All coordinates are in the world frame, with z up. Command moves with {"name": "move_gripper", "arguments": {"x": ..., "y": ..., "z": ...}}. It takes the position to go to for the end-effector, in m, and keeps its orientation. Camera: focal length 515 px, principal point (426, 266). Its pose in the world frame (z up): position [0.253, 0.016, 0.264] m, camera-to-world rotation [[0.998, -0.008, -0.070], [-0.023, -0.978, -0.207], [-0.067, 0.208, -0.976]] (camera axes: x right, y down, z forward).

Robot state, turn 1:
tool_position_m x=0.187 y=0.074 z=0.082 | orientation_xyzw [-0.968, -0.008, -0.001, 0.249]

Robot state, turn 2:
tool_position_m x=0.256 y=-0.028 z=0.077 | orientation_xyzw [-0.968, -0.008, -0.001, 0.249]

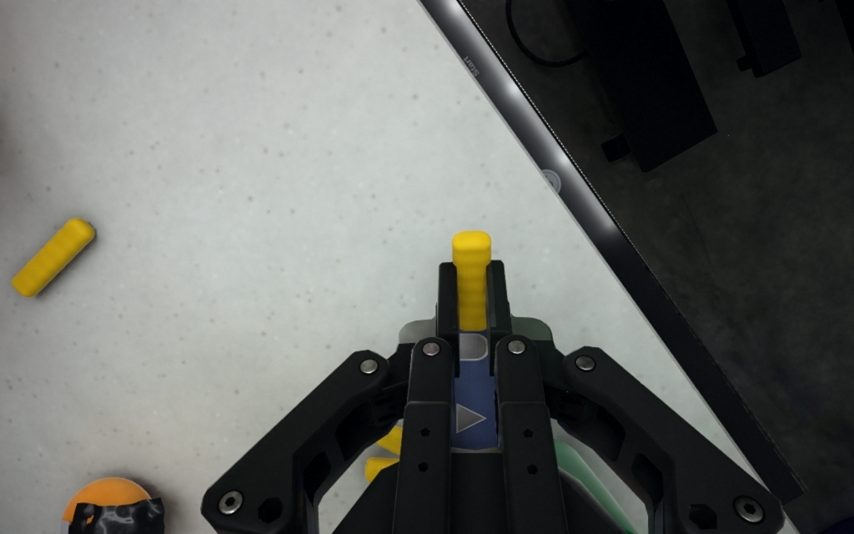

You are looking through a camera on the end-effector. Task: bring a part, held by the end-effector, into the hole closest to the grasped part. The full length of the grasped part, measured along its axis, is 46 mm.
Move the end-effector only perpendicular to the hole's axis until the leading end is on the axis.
{"name": "move_gripper", "arguments": {"x": 0.253, "y": -0.029, "z": 0.079}}
